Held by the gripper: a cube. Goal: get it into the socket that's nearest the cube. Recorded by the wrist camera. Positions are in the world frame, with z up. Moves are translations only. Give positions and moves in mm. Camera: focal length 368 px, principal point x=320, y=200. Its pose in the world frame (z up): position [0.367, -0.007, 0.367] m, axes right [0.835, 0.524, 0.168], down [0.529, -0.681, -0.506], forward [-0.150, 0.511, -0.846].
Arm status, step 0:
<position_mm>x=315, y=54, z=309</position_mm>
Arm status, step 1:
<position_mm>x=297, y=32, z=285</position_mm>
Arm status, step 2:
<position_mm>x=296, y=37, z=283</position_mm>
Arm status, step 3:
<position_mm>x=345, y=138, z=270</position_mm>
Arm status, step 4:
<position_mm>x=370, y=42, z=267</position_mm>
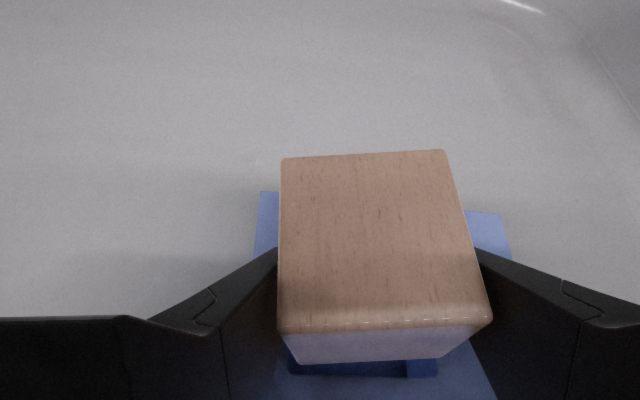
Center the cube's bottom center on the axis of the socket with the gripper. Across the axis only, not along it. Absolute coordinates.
x=372, y=42, z=267
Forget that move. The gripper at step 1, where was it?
x=297, y=32, z=285
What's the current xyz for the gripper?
x=370, y=42, z=267
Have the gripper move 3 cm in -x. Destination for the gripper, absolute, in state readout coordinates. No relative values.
x=340, y=42, z=267
